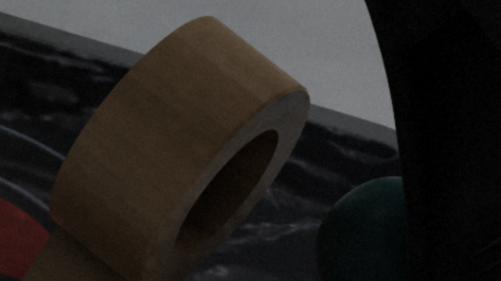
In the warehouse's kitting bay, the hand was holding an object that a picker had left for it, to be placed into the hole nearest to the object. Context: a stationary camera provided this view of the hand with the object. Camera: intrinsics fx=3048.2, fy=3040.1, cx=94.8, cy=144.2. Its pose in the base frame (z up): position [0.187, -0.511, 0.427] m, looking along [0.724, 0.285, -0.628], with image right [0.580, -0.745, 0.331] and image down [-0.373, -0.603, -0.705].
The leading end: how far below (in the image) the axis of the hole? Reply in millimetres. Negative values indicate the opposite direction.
-12.2

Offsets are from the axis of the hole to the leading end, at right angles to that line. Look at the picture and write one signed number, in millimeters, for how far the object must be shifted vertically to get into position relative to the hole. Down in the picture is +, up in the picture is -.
+12.2 mm

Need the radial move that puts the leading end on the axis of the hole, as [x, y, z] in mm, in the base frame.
[-11.3, 0.0, -6.5]

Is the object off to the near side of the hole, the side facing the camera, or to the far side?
far

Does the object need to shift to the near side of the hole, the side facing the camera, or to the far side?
near

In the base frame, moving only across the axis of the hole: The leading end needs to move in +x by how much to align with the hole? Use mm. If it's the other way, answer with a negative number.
-11.3

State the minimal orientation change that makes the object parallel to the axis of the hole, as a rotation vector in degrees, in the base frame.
[-18, 0, 0]

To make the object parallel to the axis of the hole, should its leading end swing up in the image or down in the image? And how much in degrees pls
down, 13 degrees

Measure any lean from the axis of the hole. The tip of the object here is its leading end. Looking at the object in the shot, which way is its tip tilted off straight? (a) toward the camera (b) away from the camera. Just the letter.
a

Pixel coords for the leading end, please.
(345, 194)

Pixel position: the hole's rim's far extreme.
(242, 204)

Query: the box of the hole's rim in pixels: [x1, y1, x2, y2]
[174, 129, 278, 255]

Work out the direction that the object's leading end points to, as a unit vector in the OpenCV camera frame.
[-0.61, -0.79, 0.08]

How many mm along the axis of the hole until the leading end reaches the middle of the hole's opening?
15.1 mm

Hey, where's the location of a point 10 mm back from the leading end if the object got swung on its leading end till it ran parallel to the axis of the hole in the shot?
(391, 231)

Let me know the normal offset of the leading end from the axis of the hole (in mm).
13.1 mm
